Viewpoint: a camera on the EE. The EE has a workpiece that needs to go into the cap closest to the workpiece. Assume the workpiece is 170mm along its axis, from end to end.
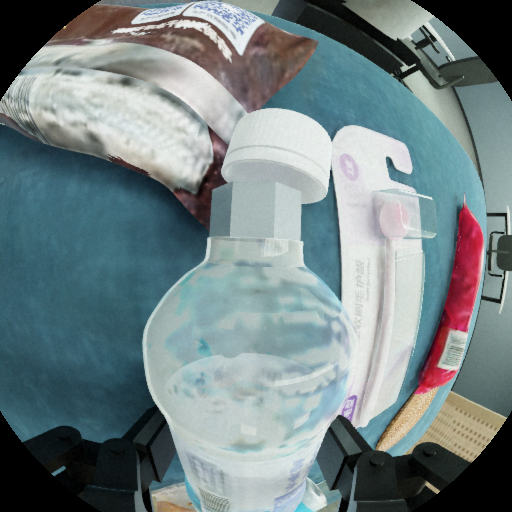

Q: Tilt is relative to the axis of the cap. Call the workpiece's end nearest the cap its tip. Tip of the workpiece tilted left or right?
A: Left
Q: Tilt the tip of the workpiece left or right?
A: Right
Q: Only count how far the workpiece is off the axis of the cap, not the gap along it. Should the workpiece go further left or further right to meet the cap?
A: right
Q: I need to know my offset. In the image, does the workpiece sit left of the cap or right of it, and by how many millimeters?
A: Left of it, 3.8 mm
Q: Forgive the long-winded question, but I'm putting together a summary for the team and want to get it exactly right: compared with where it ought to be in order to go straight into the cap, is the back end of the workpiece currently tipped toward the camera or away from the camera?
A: Away
